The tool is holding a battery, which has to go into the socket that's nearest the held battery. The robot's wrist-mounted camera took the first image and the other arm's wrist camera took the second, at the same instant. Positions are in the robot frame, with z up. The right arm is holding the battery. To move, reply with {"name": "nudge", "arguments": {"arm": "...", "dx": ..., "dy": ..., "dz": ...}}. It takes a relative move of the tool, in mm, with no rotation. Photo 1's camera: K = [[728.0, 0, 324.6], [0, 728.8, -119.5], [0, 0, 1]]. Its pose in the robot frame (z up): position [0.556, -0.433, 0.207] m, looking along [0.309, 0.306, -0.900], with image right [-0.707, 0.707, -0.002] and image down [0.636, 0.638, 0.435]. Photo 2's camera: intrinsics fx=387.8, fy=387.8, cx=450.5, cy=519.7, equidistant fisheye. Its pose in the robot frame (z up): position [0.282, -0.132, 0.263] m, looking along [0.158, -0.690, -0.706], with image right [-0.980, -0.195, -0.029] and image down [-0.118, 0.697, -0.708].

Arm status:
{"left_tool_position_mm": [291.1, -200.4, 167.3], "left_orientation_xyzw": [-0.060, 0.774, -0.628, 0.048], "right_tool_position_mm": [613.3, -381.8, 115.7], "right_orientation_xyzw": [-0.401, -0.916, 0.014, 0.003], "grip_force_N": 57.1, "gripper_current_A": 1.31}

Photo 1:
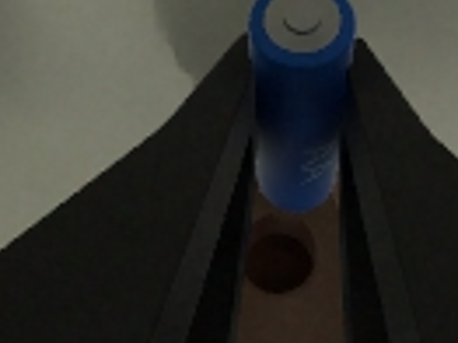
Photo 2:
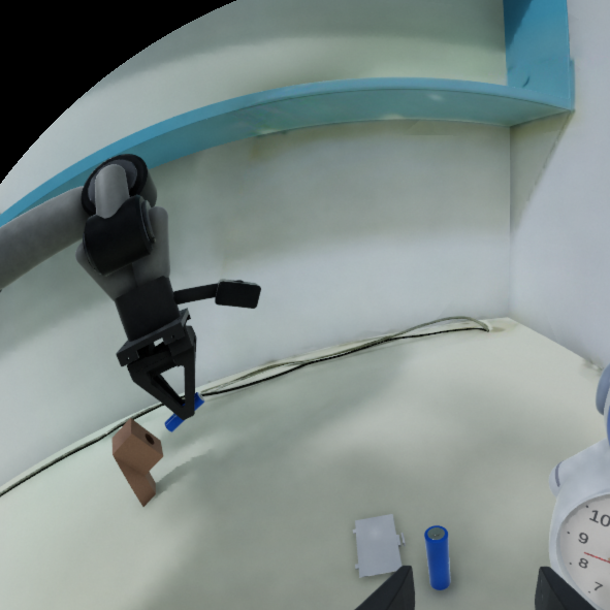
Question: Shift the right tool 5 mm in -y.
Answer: {"name": "nudge", "arguments": {"arm": "right", "dx": 0.0, "dy": -5.0, "dz": 0.0}}
